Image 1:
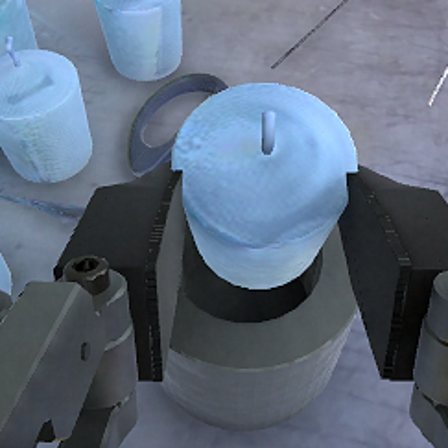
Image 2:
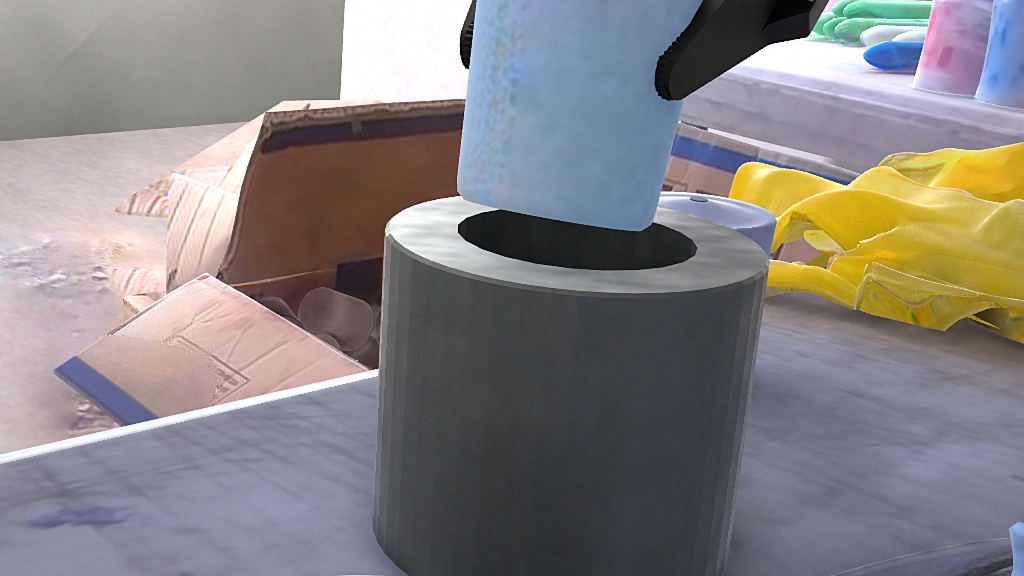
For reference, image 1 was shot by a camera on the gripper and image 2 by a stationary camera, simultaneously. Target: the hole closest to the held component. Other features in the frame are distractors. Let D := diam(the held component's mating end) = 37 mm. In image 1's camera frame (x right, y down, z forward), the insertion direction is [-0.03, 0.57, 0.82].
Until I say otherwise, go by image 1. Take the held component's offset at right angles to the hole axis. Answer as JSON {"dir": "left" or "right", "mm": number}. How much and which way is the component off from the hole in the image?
{"dir": "right", "mm": 2.6}
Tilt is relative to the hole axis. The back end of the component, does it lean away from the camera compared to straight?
No
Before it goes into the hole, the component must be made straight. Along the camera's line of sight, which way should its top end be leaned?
Away from the camera
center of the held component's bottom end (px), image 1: (258, 230)
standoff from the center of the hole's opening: 4.1 mm
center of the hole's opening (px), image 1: (247, 252)
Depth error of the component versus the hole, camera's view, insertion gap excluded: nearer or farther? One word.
farther
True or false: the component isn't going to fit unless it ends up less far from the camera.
True
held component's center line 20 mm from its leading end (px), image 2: (573, 95)
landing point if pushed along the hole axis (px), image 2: (550, 237)
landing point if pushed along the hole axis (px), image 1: (257, 238)
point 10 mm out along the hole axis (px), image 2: (582, 178)
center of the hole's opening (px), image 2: (576, 236)
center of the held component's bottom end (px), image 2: (552, 214)
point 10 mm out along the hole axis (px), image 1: (247, 232)
